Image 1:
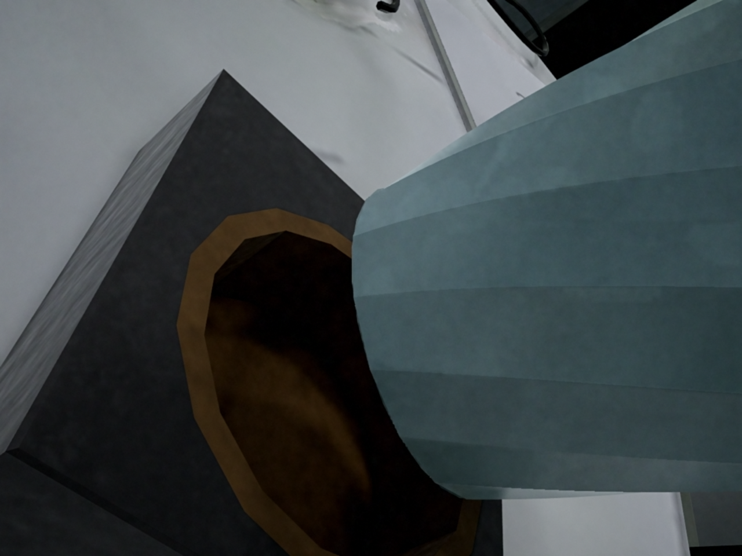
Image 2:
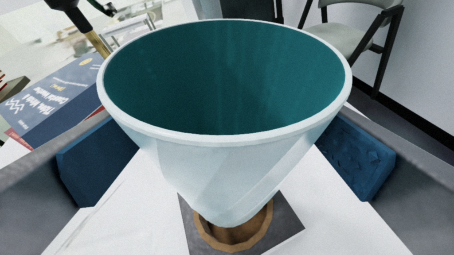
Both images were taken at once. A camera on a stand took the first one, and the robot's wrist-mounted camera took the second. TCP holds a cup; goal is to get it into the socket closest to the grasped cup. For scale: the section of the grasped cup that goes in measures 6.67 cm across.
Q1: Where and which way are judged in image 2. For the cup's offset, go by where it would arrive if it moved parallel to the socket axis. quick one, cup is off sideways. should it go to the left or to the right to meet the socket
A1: to the left
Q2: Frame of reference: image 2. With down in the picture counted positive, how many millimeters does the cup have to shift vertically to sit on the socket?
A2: 3.6 mm
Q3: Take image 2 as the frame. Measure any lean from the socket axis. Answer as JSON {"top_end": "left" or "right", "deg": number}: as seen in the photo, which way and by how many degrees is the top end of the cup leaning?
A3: {"top_end": "right", "deg": 13}
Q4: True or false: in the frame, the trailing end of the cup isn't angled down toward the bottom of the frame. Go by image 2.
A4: True
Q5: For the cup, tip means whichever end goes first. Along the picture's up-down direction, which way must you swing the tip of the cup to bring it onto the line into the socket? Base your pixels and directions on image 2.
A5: Upward
